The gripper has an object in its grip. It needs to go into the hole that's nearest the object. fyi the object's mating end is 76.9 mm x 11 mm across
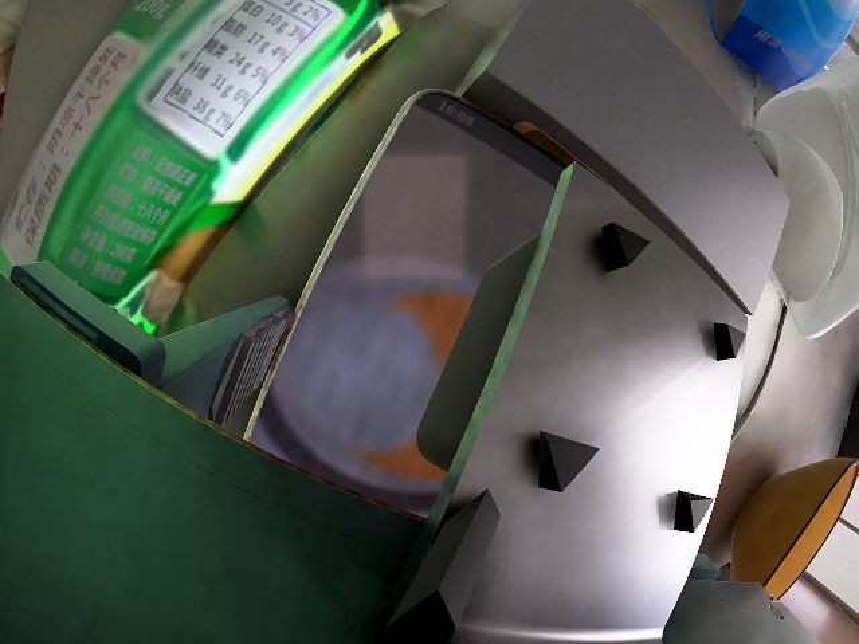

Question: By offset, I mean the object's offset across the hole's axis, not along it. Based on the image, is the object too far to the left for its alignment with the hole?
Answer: Yes
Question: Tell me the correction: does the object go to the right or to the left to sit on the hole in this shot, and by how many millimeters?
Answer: To the right, 32 millimeters
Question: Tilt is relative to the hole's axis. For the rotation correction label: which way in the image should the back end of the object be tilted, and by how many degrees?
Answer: Right, 2°
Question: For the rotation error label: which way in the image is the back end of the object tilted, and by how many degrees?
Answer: Left, 2°
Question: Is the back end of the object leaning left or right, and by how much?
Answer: Left, 2°
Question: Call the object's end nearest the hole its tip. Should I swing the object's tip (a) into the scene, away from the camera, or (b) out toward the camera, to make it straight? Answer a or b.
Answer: a
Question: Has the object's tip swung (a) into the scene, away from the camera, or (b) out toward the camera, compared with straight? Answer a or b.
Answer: b
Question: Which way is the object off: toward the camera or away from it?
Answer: Toward the camera, 14 mm.
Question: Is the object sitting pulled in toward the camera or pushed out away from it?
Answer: Pulled in toward the camera, 14 mm.
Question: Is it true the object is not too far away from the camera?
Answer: Yes
